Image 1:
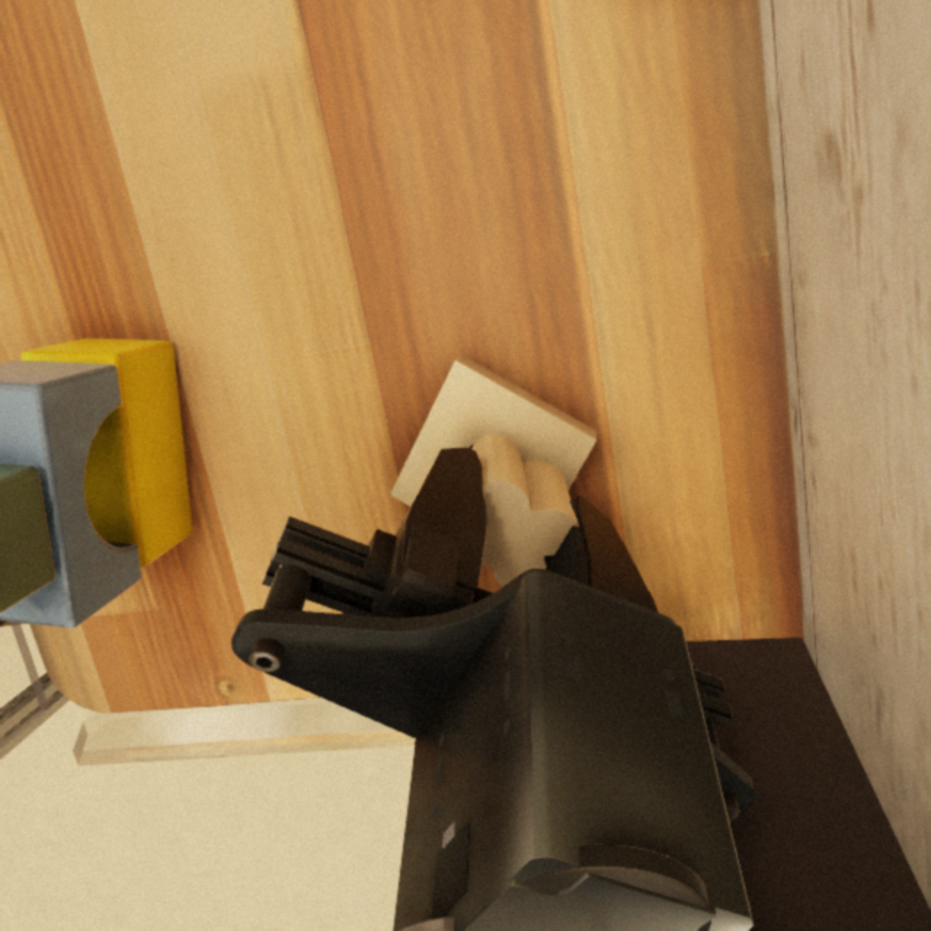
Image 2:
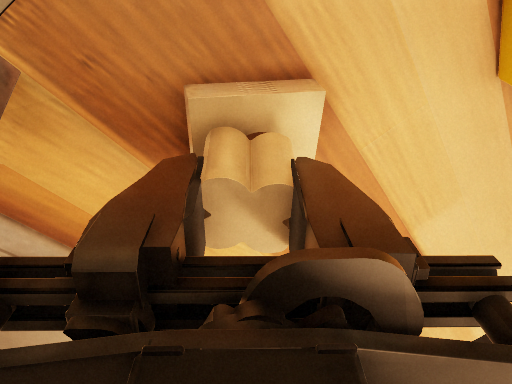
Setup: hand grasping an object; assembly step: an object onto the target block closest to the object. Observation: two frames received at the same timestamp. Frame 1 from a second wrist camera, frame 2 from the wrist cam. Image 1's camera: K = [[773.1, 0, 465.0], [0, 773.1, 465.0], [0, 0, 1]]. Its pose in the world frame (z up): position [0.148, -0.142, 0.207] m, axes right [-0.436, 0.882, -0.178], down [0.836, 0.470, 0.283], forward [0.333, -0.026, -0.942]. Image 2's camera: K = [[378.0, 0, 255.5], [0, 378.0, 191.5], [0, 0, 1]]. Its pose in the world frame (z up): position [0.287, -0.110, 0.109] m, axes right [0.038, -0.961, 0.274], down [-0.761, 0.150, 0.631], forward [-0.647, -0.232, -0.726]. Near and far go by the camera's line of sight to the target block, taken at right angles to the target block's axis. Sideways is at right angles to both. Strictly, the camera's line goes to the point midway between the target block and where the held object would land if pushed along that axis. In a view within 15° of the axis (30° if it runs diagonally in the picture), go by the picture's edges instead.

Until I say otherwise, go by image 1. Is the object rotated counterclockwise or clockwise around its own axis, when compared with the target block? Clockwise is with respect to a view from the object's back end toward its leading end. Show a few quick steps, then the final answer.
Across its leading end, its midline runs from (460, 463) to (544, 510)
Matched to the target block, that would run from (457, 468) to (548, 505)
So it's rolled about 7° clockwise
So: clockwise
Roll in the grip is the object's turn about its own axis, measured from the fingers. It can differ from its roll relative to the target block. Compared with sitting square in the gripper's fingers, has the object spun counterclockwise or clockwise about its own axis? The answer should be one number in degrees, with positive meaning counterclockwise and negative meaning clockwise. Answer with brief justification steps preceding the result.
Across its leading end, its midline runs from (460, 463) to (544, 510)
Square in the fingers, that would run from (457, 468) to (548, 505)
So it's rolled about 7° clockwise
So: -7
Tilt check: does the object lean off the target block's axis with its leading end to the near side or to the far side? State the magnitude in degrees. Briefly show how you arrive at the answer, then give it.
Leading end at (503, 487)
20 mm back along its center line: (509, 525)
If it were straight, that would be at (492, 513)
The difference has a component of 5.2 px to the far side
At about 3.88 px/mm, that's 5.2 / 3.88 = 1.3 mm
Its back end leans asin(1.3 / 20) = 4° that way, so its leading end points to the near side
So: 4° to the near side
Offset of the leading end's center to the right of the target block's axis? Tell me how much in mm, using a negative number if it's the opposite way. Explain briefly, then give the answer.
Leading end at (503, 487), target block at (489, 469)
Gap along the axis ≈ 5.3 mm
Pushed straight on, it lands at (505, 481)
Its miss has a component of 19.6 px right
Scale that way ≈ 3.71 px/mm
Offset = 19.6 / 3.71 = 5.3 mm
So: 5.3
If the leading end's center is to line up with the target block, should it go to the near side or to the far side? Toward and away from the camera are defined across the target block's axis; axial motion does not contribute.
near side
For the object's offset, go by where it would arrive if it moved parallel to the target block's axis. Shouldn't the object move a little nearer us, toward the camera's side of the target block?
Yes
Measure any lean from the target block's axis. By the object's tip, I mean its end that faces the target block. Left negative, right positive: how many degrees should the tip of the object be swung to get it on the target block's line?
14°
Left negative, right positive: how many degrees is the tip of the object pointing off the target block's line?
-14°
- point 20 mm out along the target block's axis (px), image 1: (477, 493)
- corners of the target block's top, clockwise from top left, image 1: (454, 360), (601, 437), (522, 571), (386, 499)
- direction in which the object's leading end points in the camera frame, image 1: [-0.03, -0.44, 0.90]
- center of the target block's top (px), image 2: (257, 154)
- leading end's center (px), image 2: (246, 163)
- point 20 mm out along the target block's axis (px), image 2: (276, 192)
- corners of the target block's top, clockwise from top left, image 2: (187, 99), (327, 86), (309, 194), (197, 213)
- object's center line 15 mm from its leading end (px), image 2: (246, 192)
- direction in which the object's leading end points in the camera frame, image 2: [-0.03, -0.61, 0.79]
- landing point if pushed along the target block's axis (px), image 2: (242, 154)
